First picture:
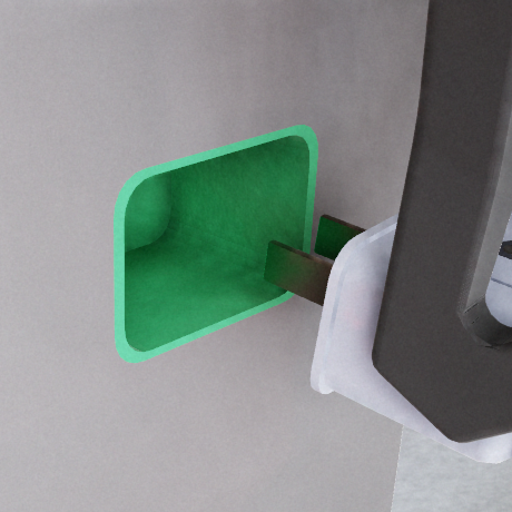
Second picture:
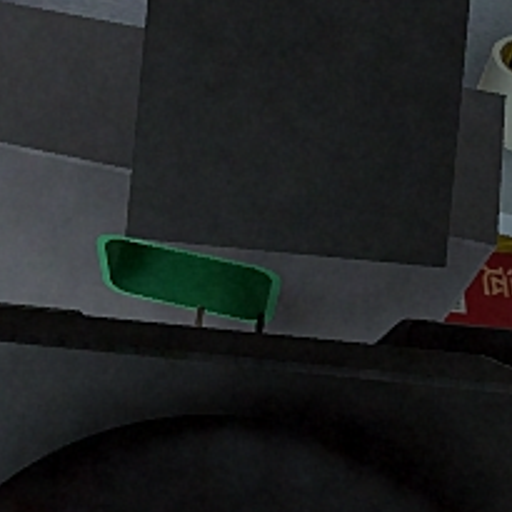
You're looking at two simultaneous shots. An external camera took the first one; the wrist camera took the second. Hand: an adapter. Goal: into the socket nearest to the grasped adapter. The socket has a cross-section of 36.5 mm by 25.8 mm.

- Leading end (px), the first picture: [293, 245]
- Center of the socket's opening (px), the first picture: [221, 241]
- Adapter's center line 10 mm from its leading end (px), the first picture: [353, 270]
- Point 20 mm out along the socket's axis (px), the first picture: [333, 285]
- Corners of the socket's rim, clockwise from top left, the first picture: [124, 184], [312, 128], [299, 288], [124, 361]
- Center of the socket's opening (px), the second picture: [187, 281]
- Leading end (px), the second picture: [230, 313]
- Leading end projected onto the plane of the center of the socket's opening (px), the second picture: [234, 297]
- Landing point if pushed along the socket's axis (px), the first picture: [272, 237]
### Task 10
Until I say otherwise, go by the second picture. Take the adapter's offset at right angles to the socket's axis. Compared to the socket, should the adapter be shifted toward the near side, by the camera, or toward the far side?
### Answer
Toward the near side, 1.5 mm.
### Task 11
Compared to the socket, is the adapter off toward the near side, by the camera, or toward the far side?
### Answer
Toward the far side, 1.5 mm.
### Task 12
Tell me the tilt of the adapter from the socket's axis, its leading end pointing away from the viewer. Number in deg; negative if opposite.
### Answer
-6
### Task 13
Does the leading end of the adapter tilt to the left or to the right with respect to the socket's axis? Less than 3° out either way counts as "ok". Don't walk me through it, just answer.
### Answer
Left
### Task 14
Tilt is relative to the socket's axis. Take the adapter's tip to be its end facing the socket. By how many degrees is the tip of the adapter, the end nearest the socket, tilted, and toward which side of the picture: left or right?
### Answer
7° to the left
